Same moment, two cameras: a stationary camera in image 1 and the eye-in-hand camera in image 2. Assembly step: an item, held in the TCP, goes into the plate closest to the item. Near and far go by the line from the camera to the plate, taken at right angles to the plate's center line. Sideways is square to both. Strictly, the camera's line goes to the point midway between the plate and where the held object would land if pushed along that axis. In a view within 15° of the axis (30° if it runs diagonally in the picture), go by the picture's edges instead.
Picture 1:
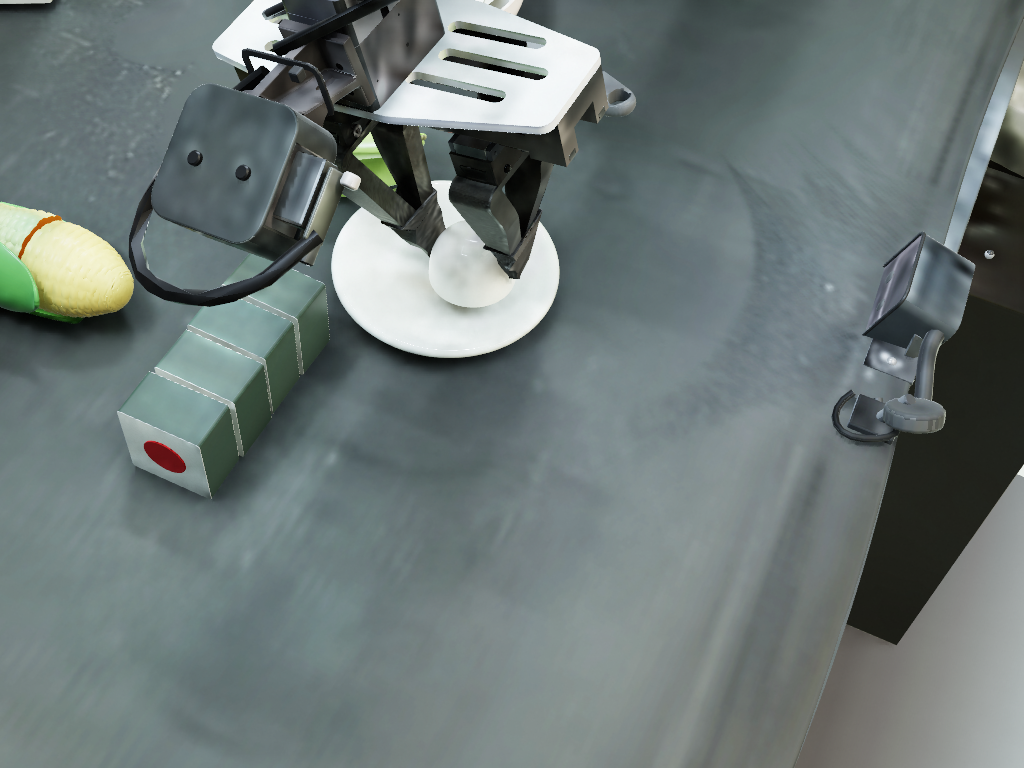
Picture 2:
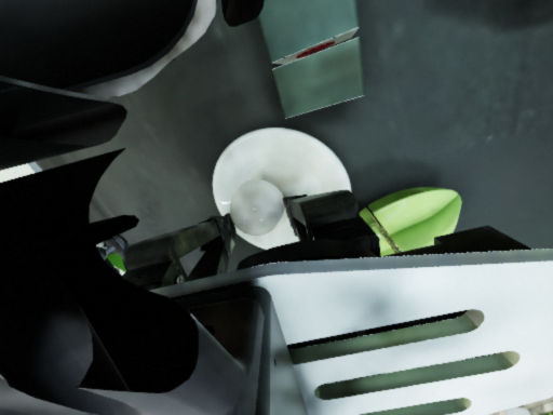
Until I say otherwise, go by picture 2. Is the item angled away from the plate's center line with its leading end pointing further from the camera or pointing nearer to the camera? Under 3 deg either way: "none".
none

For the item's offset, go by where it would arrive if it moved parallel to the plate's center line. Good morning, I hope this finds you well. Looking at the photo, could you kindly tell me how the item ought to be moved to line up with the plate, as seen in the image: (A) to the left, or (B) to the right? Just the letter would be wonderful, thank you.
B

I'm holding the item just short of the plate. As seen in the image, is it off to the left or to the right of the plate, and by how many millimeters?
To the left, 11.1 mm

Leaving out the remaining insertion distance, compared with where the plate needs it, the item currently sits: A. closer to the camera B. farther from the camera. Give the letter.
B

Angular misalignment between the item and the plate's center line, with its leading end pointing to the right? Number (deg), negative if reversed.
-2

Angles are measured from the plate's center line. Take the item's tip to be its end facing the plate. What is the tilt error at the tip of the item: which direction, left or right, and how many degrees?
Left, 2°

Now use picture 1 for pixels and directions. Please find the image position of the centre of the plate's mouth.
(447, 263)

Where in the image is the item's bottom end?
(472, 275)

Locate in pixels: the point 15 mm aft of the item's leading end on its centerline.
(473, 251)

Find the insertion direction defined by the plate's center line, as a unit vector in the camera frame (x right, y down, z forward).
[-0.06, 0.58, 0.81]

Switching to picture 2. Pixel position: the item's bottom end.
(259, 203)

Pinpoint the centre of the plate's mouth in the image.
(277, 200)

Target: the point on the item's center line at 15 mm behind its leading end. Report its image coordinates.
(254, 214)

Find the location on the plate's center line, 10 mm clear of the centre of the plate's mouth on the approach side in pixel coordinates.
(274, 207)

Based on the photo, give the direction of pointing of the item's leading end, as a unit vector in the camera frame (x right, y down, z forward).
[0.16, -0.51, 0.84]

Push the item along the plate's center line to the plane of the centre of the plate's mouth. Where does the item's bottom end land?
(259, 202)

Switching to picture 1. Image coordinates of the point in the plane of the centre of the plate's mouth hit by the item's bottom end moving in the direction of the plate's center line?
(472, 277)

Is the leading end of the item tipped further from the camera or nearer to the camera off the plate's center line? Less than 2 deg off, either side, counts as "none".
none

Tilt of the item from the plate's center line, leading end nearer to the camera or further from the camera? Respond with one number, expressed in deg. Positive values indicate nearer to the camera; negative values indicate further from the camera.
1

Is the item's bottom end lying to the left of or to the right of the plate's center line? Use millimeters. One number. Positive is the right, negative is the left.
11.3

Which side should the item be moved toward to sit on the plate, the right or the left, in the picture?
left
